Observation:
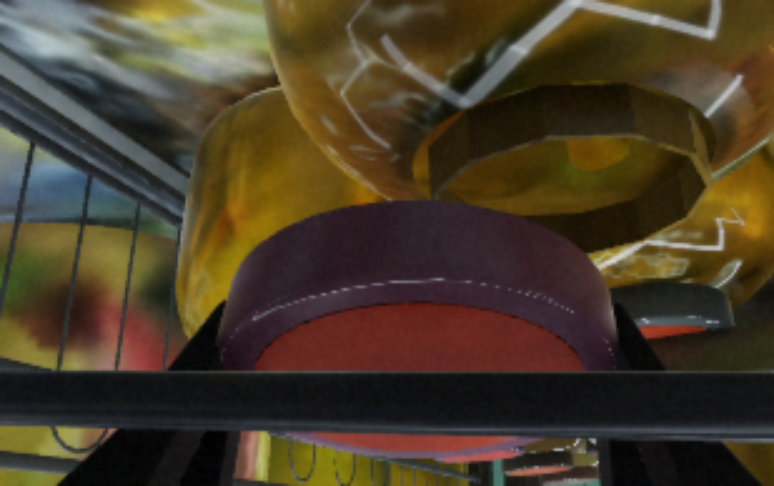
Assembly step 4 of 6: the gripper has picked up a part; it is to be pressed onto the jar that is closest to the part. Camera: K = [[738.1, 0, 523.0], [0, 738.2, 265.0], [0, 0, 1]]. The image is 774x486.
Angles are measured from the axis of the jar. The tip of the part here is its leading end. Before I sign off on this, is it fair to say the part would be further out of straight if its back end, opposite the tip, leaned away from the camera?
No
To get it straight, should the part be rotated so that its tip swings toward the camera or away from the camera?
Toward the camera
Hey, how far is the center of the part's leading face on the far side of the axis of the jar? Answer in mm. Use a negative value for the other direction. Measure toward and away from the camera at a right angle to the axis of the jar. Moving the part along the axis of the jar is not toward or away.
-9
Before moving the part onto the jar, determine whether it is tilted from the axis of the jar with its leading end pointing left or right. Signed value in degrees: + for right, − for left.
1
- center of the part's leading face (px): (426, 320)
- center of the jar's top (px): (570, 207)
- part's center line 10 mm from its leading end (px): (424, 366)
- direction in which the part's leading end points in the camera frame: [-0.05, -0.81, 0.58]
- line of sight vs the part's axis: 59°
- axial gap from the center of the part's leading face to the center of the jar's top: 26 mm
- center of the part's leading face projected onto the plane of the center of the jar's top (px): (422, 198)
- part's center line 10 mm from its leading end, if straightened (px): (427, 370)
